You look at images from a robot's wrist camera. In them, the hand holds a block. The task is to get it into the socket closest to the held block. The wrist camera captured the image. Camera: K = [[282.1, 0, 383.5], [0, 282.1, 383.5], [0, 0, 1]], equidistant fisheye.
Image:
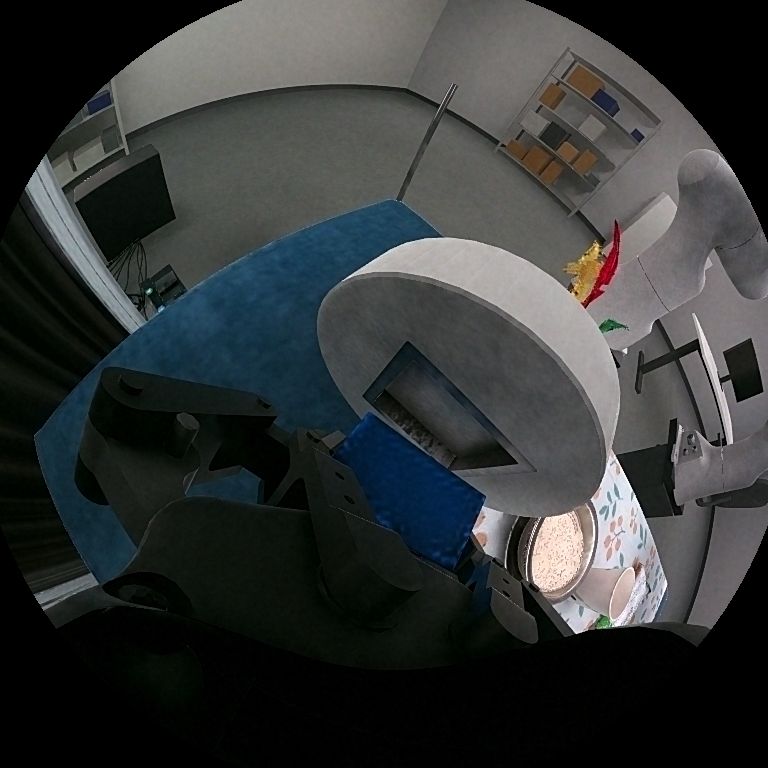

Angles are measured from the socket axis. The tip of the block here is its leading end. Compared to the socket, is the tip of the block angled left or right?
Left.
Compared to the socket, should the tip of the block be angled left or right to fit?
Right.
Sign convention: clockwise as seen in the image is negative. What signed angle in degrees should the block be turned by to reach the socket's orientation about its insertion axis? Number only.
-6
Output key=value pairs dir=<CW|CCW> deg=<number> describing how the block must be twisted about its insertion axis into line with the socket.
dir=CW deg=6
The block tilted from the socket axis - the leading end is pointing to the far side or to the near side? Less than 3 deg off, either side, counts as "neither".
Far side
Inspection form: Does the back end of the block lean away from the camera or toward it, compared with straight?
The back end leans 10° toward the camera.
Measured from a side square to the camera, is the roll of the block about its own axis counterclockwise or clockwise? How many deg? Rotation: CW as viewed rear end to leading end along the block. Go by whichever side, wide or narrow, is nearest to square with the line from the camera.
Clockwise, 12 deg
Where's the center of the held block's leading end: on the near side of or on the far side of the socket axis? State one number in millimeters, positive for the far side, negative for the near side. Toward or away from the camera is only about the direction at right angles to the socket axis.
9.9
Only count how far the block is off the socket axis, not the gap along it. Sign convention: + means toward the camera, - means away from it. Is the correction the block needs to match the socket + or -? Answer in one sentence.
The correction is +.
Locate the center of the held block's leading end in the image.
(402, 474)
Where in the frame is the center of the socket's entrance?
(435, 428)
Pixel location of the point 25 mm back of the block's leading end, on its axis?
(376, 515)
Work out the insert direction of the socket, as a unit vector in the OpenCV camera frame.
[0.62, -0.66, 0.42]
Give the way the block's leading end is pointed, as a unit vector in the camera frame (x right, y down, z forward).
[0.51, -0.62, 0.60]
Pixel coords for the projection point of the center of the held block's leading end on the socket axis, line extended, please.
(403, 469)
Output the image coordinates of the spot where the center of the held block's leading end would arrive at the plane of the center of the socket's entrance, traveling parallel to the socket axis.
(432, 436)
